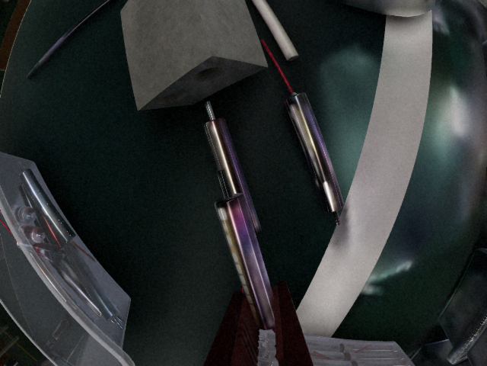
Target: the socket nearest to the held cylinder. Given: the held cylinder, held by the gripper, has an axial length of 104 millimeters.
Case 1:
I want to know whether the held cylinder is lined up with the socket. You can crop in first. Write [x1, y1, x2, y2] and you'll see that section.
[60, 10, 360, 310]
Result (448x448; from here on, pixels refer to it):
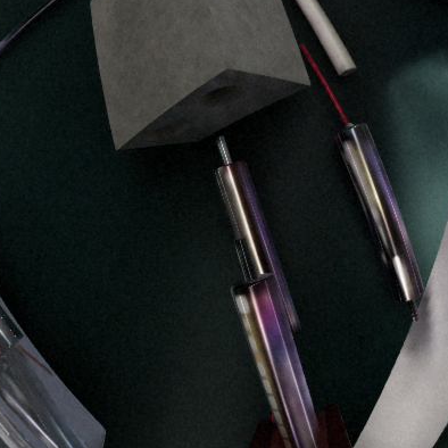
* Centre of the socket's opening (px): [222, 96]
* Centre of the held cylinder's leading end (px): [239, 238]
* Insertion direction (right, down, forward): [-0.27, -0.95, -0.17]
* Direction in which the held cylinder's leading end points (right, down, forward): [-0.28, -0.95, -0.10]
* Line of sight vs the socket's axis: 71 deg
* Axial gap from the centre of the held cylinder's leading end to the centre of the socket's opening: 33.6 mm
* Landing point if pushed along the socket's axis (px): [202, 107]
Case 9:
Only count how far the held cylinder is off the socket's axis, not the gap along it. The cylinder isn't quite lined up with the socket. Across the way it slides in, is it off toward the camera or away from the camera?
away
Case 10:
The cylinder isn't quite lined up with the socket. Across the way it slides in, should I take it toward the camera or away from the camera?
toward
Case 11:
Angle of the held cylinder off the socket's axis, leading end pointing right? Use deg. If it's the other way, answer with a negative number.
0
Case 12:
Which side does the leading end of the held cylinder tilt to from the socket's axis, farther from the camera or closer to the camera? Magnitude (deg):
Farther, 4 deg
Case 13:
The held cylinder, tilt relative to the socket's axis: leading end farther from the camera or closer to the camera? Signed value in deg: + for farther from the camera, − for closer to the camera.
4
